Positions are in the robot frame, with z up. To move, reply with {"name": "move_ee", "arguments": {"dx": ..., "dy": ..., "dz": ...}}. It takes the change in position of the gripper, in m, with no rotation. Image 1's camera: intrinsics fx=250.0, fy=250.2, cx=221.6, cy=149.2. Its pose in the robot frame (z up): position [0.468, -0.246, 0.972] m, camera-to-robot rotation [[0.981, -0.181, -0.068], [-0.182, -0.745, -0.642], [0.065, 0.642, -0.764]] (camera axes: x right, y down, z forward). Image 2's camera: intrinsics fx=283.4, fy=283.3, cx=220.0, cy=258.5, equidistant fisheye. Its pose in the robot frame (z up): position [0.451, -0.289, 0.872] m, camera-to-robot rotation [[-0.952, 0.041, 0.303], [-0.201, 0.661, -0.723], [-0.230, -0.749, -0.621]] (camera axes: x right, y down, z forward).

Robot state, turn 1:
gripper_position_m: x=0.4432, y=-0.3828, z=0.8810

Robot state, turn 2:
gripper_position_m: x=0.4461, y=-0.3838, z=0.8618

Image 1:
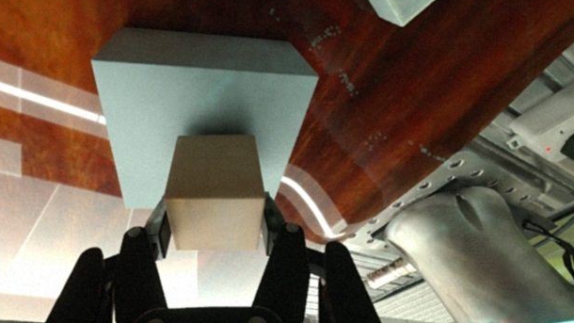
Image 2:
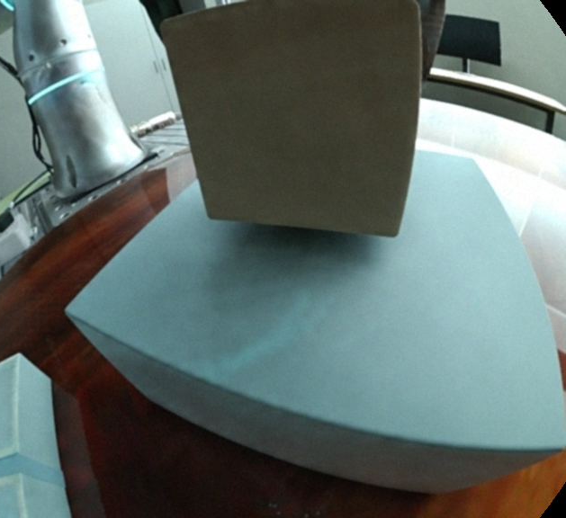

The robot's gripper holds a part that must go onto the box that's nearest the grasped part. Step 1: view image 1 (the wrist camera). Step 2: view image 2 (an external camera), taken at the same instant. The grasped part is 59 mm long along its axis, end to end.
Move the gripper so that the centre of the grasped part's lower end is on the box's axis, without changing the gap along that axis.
{"name": "move_ee", "arguments": {"dx": -0.0091, "dy": 0.0040, "dz": 0.0000}}

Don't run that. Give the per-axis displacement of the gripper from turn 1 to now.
x=0.0029, y=-0.0010, z=-0.0192

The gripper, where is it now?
x=0.4461, y=-0.3838, z=0.8618

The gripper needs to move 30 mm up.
{"name": "move_ee", "arguments": {"dx": 0.0000, "dy": 0.0000, "dz": 0.0300}}
